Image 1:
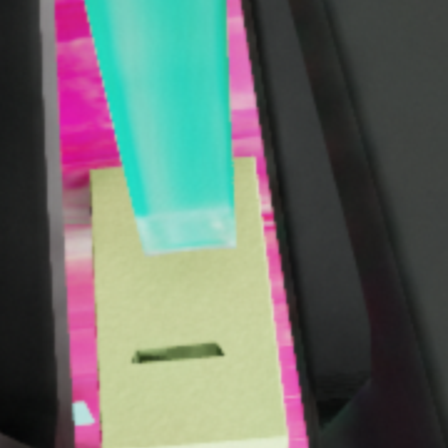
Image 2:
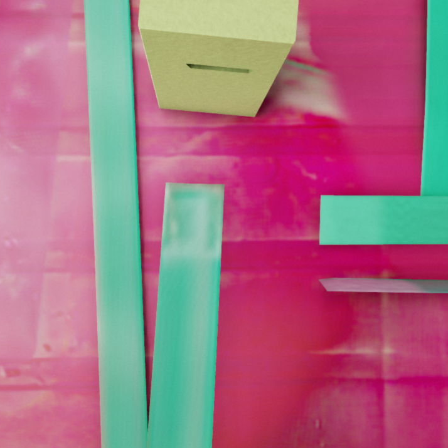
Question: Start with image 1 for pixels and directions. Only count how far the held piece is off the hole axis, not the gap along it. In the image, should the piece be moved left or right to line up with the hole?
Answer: Left
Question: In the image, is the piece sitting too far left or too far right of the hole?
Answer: Right
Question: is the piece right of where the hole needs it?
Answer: yes
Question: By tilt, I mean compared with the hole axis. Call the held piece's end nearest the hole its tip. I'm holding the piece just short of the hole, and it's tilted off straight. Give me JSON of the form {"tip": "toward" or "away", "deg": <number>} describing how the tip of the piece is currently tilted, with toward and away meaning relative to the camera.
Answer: {"tip": "away", "deg": 9}
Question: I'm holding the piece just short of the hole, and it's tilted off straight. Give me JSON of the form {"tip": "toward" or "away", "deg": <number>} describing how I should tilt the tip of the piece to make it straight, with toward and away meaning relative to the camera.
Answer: {"tip": "toward", "deg": 9}
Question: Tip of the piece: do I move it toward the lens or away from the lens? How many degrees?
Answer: Toward the lens, 9°
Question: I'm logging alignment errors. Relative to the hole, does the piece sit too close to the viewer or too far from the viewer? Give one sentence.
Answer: It sits too far from the viewer.
